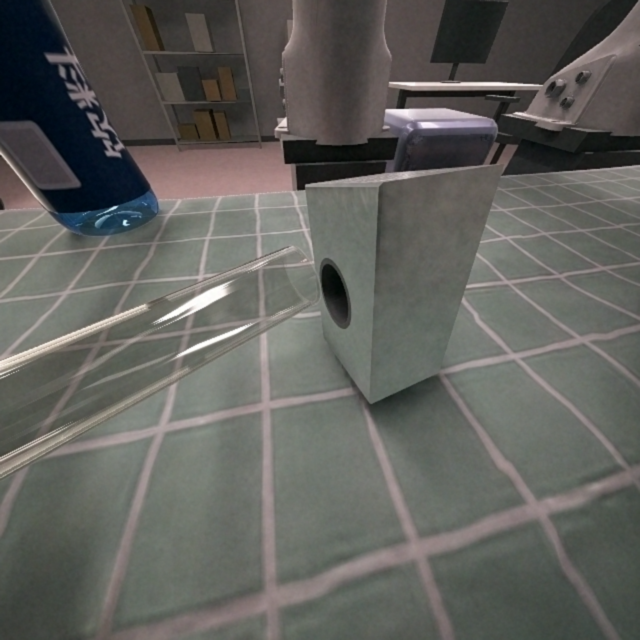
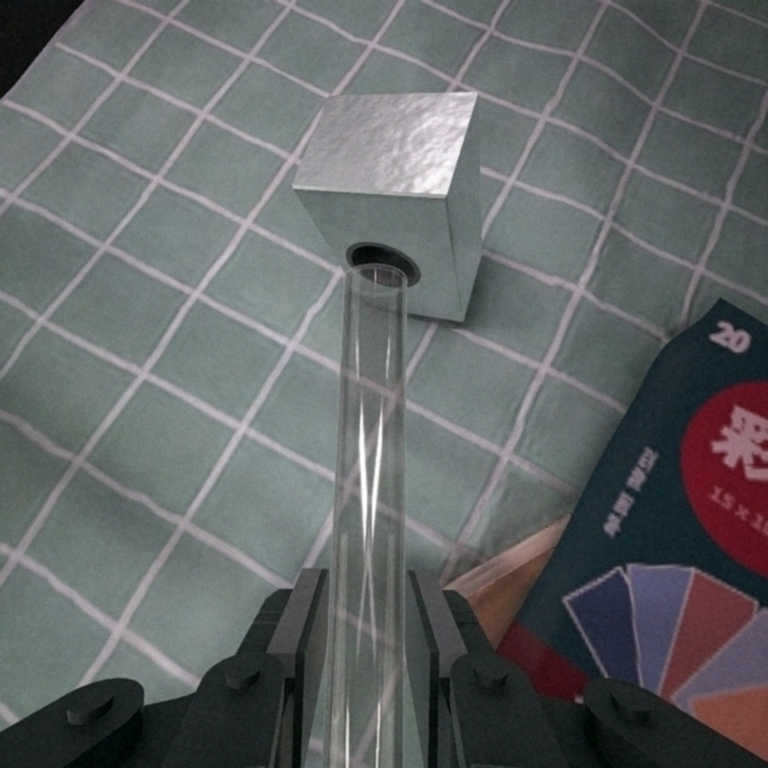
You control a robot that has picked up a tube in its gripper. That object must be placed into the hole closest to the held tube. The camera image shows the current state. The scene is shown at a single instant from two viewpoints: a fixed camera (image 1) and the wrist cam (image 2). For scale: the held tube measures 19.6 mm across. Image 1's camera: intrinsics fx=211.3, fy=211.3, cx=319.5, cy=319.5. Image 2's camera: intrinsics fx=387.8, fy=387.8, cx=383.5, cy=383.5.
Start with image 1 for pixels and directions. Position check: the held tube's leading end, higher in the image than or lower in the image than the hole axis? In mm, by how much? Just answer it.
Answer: Higher, 8.8 mm
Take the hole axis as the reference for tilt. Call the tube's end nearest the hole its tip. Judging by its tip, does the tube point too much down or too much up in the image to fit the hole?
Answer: up
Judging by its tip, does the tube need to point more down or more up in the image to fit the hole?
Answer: down
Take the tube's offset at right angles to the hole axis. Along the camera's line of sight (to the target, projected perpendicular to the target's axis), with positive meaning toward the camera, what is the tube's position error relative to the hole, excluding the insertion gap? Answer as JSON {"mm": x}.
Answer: {"mm": 9.4}
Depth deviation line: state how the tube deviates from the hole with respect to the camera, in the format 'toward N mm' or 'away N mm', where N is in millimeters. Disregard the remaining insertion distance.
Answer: toward 9.4 mm
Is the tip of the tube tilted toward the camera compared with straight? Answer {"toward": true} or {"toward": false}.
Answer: {"toward": false}
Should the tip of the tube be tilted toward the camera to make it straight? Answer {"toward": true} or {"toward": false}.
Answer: {"toward": true}
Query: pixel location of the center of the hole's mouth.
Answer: (333, 294)
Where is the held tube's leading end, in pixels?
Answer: (302, 276)
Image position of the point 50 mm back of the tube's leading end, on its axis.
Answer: (110, 368)
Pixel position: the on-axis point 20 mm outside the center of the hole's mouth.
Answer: (281, 309)
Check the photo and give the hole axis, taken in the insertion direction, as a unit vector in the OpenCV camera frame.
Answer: [0.92, -0.30, 0.26]
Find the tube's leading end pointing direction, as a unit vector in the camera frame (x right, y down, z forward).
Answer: [0.78, -0.48, 0.41]
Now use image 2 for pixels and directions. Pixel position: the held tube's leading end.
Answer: (375, 279)
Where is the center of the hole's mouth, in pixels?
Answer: (383, 266)
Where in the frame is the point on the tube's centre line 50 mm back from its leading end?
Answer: (371, 445)
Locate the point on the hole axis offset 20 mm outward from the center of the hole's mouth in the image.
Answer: (365, 319)
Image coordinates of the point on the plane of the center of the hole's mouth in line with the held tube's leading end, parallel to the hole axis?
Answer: (386, 246)
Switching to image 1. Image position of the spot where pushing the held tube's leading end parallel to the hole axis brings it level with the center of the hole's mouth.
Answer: (336, 267)
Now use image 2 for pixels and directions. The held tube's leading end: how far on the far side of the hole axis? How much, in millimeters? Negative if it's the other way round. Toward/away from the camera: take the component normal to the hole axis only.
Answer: -12.8
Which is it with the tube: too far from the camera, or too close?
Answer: Too close to the camera, 12.8 mm.
